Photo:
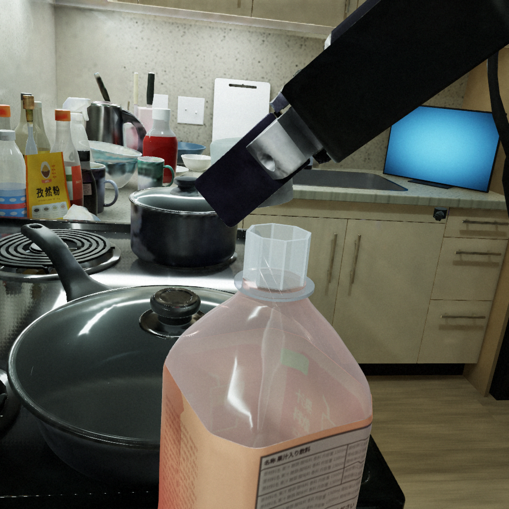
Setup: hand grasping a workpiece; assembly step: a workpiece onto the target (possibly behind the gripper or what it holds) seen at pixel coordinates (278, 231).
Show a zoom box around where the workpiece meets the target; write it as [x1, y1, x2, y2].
[150, 150, 350, 350]
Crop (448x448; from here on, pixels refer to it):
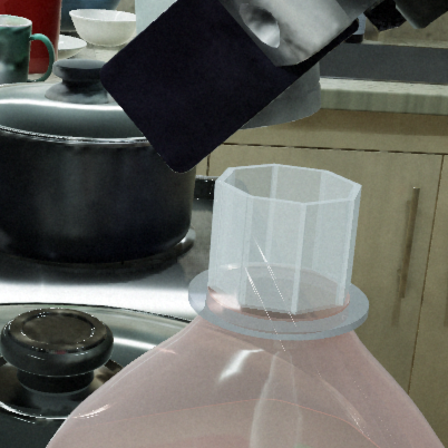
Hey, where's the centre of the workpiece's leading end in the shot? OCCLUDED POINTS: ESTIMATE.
x=231, y=112
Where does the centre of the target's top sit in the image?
x=288, y=182
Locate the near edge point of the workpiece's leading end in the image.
x=226, y=133
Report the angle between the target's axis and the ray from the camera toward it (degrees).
74°
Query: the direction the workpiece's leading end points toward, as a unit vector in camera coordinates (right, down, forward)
[0.04, 0.95, 0.31]
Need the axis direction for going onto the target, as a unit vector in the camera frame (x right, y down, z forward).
[-0.09, 0.95, 0.31]
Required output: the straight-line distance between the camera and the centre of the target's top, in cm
20.7 cm
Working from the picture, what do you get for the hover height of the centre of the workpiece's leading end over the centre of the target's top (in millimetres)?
11.9 mm
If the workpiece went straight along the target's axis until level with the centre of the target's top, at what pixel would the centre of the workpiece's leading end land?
x=225, y=177
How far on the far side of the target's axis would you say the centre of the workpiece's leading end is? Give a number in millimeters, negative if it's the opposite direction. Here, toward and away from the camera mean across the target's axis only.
-1.1
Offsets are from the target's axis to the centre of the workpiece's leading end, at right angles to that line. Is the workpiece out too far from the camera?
No
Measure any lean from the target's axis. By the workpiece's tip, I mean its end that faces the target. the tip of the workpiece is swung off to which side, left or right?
right
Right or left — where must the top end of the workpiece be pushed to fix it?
It must be pushed to the right.
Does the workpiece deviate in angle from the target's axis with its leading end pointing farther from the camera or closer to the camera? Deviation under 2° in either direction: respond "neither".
neither
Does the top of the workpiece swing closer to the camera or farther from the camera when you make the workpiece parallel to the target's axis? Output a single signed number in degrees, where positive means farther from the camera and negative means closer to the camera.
0
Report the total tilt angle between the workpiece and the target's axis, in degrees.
7°
